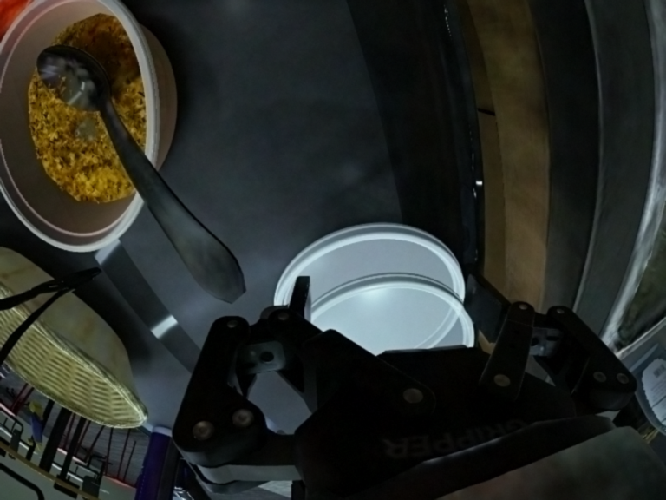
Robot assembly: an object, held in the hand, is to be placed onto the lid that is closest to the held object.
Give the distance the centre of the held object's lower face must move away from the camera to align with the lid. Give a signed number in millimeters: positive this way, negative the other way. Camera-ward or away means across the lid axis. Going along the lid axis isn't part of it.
-24
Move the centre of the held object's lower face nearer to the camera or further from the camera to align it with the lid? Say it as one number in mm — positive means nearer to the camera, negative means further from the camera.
24
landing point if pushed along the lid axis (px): (380, 342)
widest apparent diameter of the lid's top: 194 px
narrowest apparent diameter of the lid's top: 137 px
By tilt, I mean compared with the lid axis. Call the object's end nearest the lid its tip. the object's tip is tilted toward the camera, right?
no
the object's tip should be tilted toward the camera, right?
yes
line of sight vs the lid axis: 47°
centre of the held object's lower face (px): (383, 355)
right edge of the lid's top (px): (465, 294)
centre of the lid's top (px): (373, 318)
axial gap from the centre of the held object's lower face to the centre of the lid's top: 11 mm
